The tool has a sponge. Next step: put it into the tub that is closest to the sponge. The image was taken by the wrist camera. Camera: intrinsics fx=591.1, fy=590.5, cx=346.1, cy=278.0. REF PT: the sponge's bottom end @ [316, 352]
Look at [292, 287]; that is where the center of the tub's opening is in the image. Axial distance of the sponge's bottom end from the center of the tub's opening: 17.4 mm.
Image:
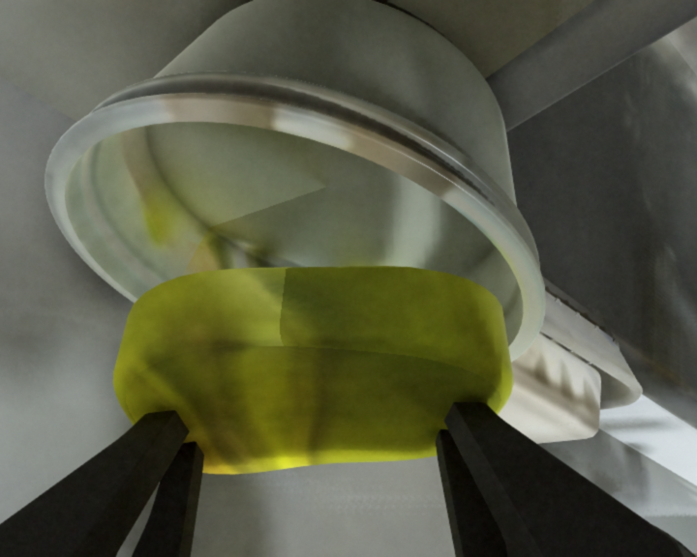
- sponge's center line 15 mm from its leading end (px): [318, 409]
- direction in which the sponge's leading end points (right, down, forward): [-0.05, -0.83, 0.55]
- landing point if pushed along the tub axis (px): [332, 293]
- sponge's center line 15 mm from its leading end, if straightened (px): [301, 409]
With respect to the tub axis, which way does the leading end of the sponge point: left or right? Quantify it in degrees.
14 degrees left
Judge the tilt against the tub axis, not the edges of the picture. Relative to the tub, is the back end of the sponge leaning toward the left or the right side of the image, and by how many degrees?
Toward the right side, 14 degrees
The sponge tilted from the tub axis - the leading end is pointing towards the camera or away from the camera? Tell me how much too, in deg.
6 degrees away
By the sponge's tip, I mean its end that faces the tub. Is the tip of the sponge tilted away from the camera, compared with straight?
Yes
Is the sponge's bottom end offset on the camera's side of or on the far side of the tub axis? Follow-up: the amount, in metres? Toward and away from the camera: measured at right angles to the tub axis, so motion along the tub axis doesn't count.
0.003 m to the camera's side
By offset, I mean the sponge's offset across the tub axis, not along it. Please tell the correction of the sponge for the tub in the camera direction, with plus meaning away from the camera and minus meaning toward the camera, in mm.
+3 mm
